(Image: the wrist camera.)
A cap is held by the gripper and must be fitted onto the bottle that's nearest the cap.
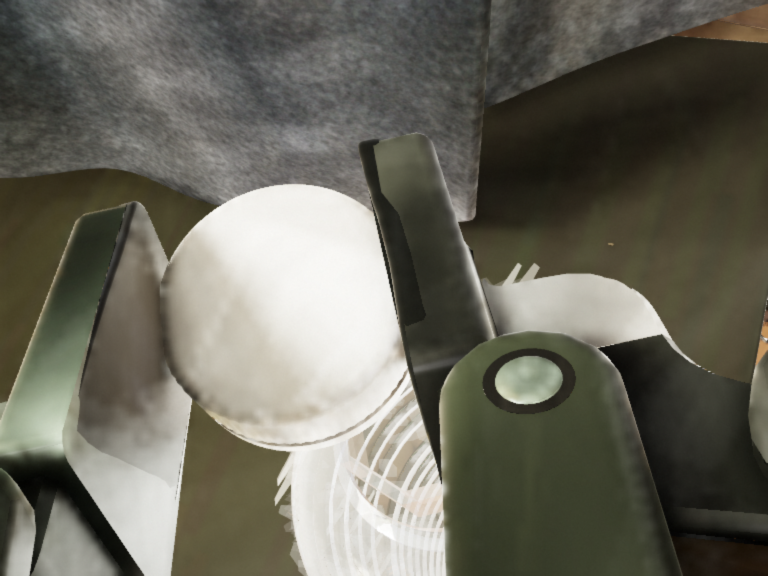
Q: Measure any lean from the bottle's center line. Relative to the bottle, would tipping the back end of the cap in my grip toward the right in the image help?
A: No
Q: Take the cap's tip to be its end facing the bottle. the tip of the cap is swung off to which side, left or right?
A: left
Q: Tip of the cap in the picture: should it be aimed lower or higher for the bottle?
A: lower
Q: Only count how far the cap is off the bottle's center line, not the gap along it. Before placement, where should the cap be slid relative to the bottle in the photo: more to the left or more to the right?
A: It should be slid more to the right.
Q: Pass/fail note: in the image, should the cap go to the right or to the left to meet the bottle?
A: To the right
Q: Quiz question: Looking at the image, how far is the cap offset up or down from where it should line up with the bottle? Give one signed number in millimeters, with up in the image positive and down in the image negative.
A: +8 mm
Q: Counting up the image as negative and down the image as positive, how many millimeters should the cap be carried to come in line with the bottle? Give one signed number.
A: +8 mm
